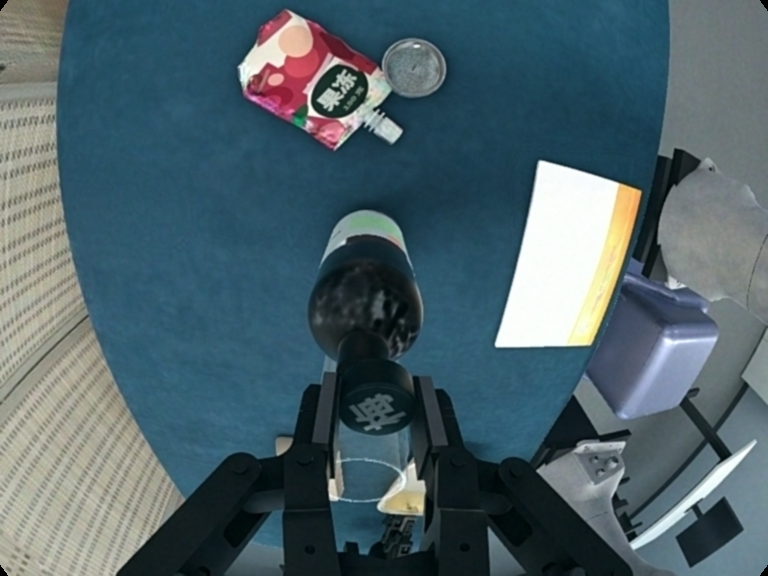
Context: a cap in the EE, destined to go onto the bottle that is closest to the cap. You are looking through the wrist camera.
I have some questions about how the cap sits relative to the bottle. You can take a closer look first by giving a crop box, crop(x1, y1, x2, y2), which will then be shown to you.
crop(310, 310, 440, 440)
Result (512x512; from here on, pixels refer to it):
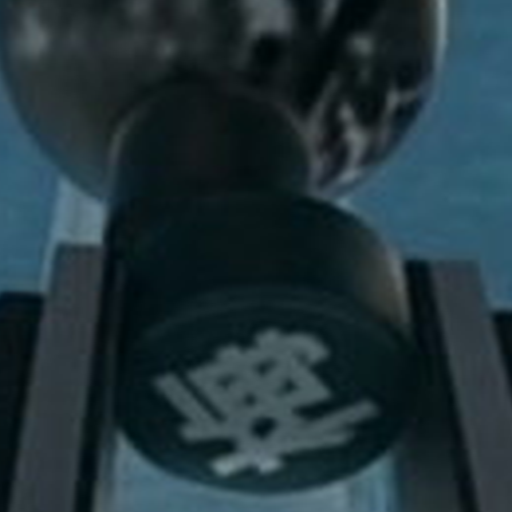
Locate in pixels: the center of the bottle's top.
(211, 259)
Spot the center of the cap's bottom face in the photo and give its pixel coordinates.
(261, 302)
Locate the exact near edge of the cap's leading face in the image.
(262, 189)
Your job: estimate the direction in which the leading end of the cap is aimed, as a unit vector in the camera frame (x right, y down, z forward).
[-0.04, -0.43, 0.90]
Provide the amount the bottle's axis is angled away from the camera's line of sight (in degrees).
42°
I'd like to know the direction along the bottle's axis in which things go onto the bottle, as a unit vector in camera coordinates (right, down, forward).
[-0.04, -0.45, 0.89]
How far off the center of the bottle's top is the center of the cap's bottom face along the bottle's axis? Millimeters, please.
8.6 mm
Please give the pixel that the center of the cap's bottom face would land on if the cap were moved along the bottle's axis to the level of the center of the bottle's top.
(259, 247)
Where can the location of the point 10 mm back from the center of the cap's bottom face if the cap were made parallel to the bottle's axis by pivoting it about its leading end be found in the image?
(263, 372)
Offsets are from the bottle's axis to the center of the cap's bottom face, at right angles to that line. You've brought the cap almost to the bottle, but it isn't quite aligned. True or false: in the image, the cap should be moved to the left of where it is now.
True
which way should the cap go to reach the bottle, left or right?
left
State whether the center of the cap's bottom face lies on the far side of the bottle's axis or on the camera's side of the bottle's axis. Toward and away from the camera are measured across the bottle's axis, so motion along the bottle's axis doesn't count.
Camera's side
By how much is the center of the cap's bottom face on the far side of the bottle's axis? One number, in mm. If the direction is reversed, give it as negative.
-1.8
